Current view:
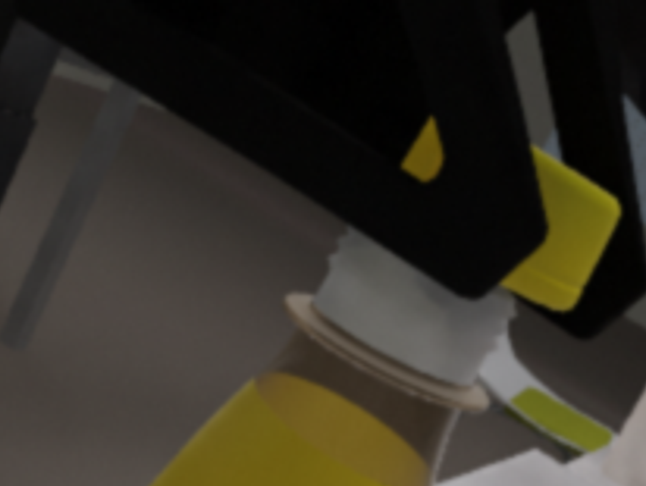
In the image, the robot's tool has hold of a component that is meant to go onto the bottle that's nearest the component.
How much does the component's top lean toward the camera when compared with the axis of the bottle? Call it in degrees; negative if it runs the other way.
+1
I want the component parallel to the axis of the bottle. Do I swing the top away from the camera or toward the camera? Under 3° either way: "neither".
neither
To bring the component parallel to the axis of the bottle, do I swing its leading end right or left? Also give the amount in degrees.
Right, 1°
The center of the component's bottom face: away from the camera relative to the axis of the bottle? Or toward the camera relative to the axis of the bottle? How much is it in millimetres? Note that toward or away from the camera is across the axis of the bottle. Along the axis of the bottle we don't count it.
Hard to tell from this view: probably between 1.0 mm toward and 17.0 mm away. I'd look again from closer, or from another side.
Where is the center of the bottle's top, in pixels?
(439, 257)
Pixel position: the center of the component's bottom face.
(478, 257)
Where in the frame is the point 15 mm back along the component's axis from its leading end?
(527, 167)
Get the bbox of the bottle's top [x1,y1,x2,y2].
[357, 211, 518, 302]
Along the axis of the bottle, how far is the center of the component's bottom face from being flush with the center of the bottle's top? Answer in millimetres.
2.4 mm
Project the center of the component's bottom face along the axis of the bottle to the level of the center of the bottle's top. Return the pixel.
(470, 271)
